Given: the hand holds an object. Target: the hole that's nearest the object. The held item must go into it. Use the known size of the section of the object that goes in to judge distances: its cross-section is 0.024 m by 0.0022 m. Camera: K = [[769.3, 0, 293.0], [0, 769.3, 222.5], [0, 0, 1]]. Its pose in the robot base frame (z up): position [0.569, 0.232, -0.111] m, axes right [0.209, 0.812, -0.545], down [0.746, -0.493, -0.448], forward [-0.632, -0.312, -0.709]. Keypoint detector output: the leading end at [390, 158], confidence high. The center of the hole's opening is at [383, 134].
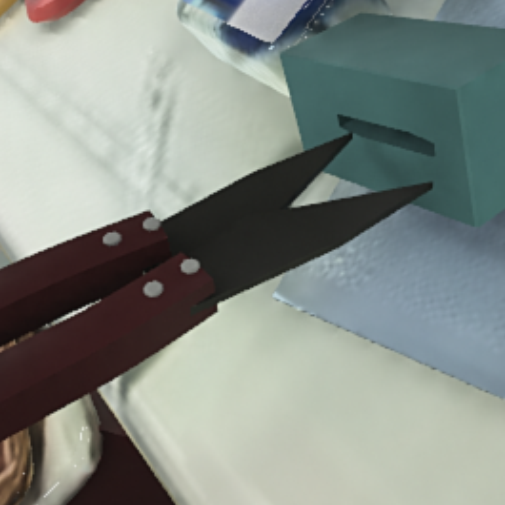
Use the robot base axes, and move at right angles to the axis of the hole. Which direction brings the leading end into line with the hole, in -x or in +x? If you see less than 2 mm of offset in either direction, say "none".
-x
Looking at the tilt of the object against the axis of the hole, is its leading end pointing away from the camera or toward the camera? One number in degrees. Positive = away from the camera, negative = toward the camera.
-1
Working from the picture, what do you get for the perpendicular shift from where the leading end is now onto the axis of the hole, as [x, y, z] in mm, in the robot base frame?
[-3.9, -0.8, 2.5]
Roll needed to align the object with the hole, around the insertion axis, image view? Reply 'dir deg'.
ccw 10
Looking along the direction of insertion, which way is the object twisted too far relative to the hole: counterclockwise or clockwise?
clockwise
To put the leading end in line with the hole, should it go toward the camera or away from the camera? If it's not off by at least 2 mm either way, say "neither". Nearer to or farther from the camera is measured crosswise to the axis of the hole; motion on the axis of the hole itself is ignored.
neither
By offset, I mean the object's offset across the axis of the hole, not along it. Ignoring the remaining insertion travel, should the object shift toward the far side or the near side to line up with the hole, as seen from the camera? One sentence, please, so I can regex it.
It should shift toward the far side.
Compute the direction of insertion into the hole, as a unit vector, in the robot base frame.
[-0.47, 0.72, -0.51]
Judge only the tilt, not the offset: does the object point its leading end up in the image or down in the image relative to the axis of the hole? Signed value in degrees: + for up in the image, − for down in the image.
-5
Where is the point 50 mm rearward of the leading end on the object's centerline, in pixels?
[148, 280]
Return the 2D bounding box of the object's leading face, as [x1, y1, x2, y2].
[351, 132, 433, 188]
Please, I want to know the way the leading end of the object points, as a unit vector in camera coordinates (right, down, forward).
[0.81, -0.41, 0.42]
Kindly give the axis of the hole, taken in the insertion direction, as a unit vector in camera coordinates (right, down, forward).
[0.76, -0.48, 0.44]
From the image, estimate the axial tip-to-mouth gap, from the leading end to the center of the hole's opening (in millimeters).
2.3 mm
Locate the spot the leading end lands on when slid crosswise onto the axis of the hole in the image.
[374, 139]
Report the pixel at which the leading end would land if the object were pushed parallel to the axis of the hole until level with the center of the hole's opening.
[399, 153]
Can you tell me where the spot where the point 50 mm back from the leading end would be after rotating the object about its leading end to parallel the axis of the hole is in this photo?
[162, 301]
